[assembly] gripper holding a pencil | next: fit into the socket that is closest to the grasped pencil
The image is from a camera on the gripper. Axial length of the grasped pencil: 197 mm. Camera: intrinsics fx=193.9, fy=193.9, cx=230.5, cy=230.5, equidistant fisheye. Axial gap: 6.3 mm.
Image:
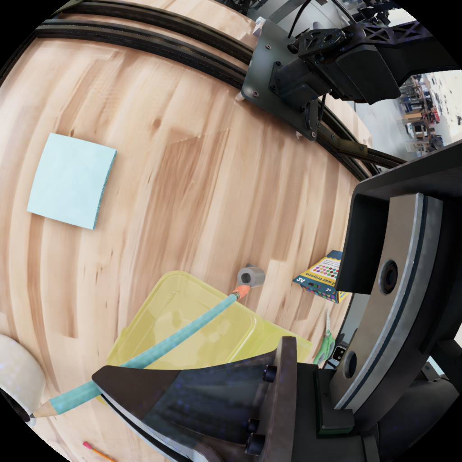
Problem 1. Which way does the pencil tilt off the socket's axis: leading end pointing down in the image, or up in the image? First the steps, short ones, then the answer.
Leading end at (246, 287)
50 mm back along its center line: (222, 306)
If it were straight, that would be at (212, 293)
The difference has a component of 13.8 px down in the image
At about 1.21 px/mm, that's 13.8 / 1.21 = 11.4 mm
Its tail end leans asin(11.4 / 50) = 13° that way, so its leading end points up in the image
=> Up
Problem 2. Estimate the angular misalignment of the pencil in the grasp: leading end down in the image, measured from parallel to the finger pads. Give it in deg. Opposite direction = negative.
0
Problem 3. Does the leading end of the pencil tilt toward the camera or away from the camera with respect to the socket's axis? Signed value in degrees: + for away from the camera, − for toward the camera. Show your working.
Leading end at (246, 287)
50 mm back along its center line: (222, 306)
If it were straight, that would be at (212, 293)
The difference has a component of 6.1 px toward the camera
At about 0.91 px/mm, that's 6.1 / 0.91 = 6.7 mm
Its tail end leans asin(6.7 / 50) = 8° that way, so its leading end points away from the camera
=> 8
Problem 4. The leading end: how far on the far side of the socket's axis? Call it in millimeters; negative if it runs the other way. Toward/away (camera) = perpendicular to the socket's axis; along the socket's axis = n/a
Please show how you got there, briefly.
Leading end at (246, 287), socket at (245, 278)
Gap along the axis ≈ 6.3 mm
Pushed straight in, it lands at (249, 286)
Its miss has a component of 2.2 px toward the camera
Scale that way ≈ 0.8 px/mm
Offset = 2.2 / 0.8 = 2.8 mm
=> -2.8
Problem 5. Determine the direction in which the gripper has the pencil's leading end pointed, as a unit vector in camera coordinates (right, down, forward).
[0.45, -0.05, 0.89]
